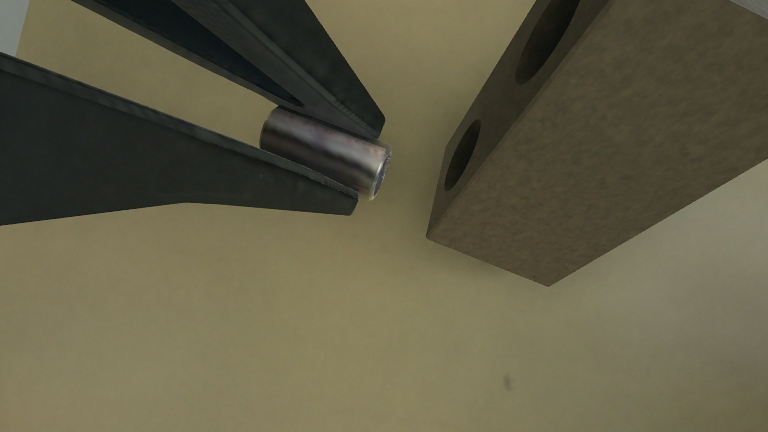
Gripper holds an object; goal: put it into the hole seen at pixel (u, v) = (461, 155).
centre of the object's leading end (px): [382, 174]
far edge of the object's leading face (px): [386, 173]
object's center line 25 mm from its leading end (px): [273, 131]
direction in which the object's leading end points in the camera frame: [0.93, 0.37, -0.07]
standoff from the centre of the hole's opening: 15 mm
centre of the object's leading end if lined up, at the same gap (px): [399, 129]
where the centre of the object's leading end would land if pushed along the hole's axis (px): [448, 200]
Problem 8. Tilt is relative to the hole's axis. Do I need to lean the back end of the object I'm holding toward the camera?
Yes.
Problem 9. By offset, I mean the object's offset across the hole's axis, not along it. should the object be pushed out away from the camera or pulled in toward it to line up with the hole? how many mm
pushed out away from the camera, 6 mm
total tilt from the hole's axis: 9°
